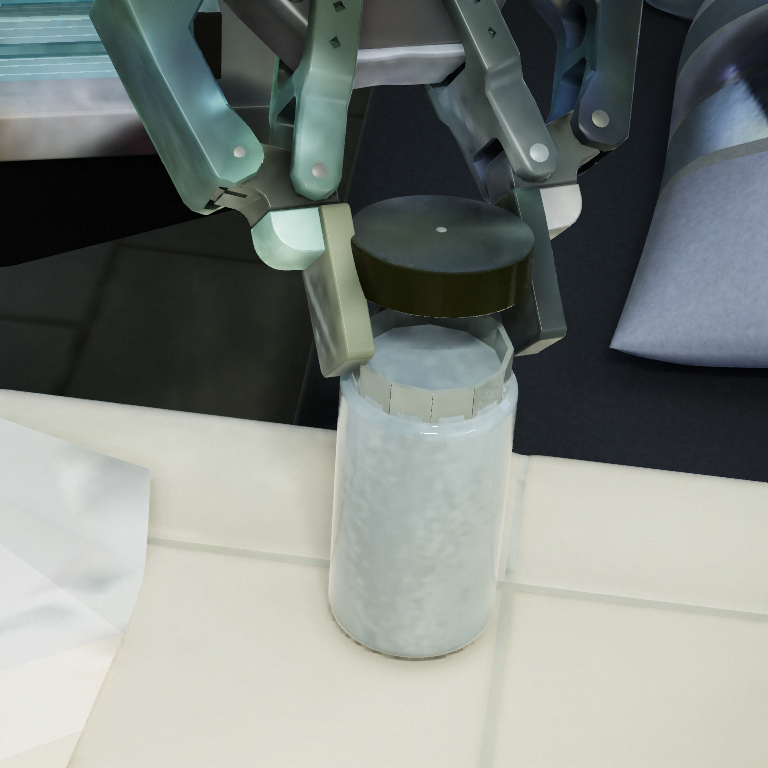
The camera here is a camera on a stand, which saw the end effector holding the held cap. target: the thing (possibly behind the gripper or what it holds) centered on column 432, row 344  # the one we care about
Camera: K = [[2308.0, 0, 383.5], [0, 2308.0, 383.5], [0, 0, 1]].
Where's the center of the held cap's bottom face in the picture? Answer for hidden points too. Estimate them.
(438, 278)
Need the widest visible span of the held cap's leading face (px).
186 px
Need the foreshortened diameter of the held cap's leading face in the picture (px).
78 px
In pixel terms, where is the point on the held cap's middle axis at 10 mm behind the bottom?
(440, 239)
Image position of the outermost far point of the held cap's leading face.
(441, 240)
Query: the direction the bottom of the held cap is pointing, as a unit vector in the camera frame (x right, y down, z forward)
[-0.05, 0.89, 0.46]
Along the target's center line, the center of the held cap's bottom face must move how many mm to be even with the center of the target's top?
11.5 mm
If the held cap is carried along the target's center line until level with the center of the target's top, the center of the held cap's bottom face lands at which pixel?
(434, 317)
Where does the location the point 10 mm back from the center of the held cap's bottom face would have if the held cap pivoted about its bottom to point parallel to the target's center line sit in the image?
(441, 242)
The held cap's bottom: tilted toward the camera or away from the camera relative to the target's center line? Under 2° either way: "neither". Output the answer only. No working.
Toward
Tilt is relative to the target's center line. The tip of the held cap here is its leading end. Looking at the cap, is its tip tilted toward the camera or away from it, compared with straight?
toward
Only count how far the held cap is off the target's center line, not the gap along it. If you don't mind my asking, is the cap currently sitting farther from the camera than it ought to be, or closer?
farther
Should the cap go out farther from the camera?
No
